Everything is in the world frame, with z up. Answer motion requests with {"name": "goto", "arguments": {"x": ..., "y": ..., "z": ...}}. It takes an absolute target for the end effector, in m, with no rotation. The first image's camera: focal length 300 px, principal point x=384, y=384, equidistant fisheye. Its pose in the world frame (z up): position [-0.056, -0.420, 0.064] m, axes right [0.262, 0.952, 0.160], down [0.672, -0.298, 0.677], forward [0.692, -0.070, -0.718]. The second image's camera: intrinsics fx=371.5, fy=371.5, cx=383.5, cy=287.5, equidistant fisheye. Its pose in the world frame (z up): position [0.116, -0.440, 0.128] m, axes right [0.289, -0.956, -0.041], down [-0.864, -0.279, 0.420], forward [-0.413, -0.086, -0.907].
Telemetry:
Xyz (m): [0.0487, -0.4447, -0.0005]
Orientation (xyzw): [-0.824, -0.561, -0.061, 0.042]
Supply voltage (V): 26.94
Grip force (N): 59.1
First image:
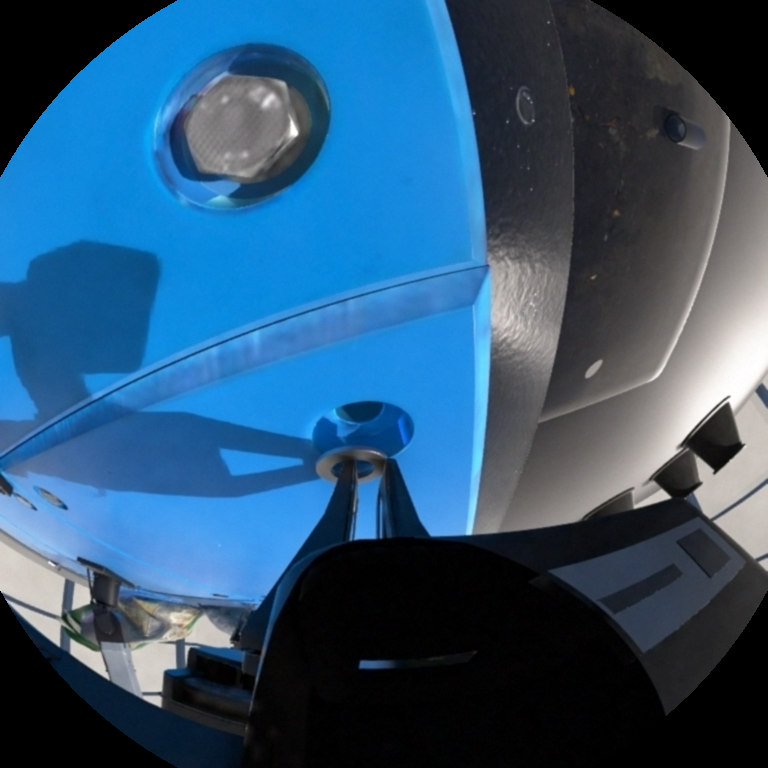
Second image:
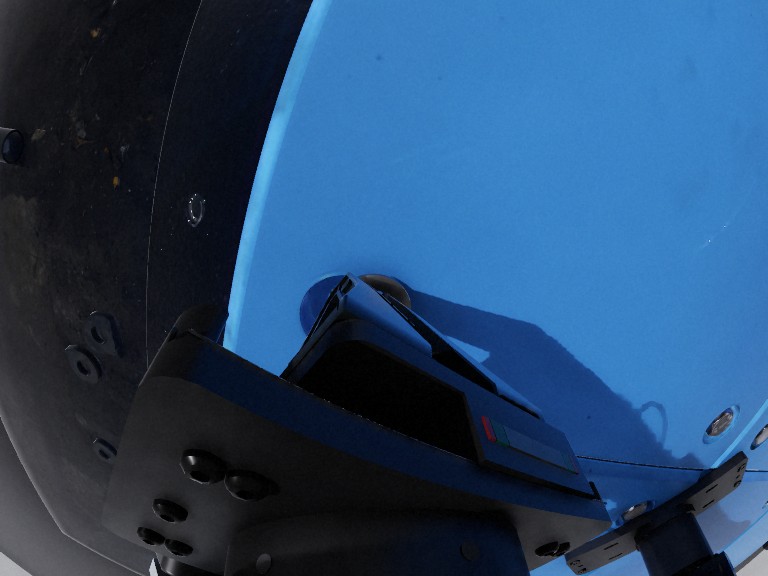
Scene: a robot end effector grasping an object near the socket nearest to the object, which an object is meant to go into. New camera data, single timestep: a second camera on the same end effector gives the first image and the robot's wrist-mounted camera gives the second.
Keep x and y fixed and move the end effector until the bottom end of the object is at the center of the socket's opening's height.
{"name": "goto", "arguments": {"x": 0.0487, "y": -0.4447, "z": -0.0042}}
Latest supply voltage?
26.94 V
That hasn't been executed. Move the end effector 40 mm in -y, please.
{"name": "goto", "arguments": {"x": 0.0487, "y": -0.4847, "z": -0.0005}}
